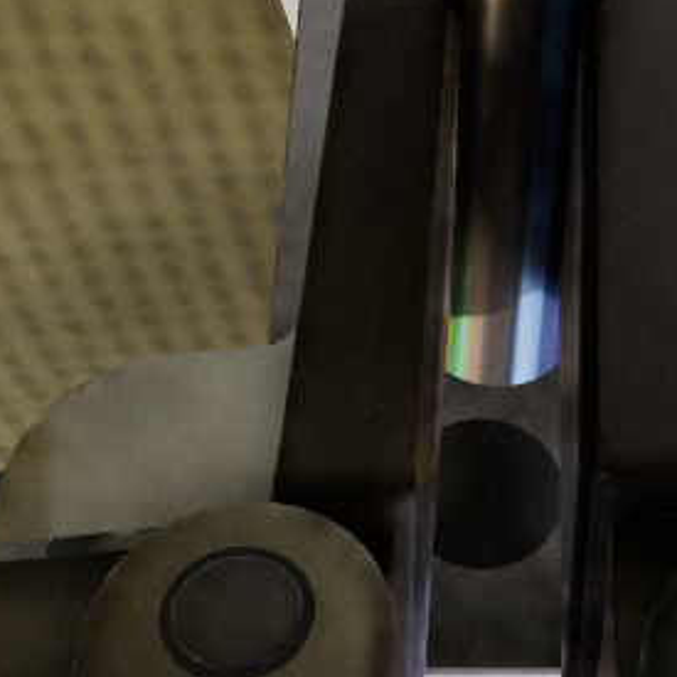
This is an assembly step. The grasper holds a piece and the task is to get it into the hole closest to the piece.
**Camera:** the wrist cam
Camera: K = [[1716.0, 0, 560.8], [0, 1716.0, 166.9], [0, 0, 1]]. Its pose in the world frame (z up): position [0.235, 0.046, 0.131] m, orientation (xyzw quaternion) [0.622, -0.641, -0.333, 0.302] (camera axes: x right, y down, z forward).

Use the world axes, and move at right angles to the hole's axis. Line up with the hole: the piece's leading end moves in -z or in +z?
+z

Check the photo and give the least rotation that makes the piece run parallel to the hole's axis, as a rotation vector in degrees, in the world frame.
[-2, -15, 0]

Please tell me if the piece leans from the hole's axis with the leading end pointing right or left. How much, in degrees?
0 deg

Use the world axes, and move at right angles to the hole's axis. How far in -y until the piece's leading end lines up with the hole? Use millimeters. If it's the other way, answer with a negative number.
0

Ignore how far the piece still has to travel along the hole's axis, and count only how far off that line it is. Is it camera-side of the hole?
No.

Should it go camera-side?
Yes.

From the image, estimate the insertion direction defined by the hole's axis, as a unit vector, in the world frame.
[-0.99, 0.12, 0.00]

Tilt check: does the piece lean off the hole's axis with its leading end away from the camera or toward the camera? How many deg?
toward, 15 deg

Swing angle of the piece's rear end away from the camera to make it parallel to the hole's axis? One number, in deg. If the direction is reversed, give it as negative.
-15
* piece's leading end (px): (494, 342)
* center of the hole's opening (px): (481, 491)
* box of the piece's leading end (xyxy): [423, 294, 566, 394]
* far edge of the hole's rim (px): (487, 418)
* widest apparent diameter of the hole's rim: 165 px
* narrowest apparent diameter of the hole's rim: 150 px
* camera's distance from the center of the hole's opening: 12.7 cm
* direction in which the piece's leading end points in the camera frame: [-0.08, 0.78, 0.62]
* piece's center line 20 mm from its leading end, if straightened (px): (508, 164)
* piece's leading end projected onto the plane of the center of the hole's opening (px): (486, 448)
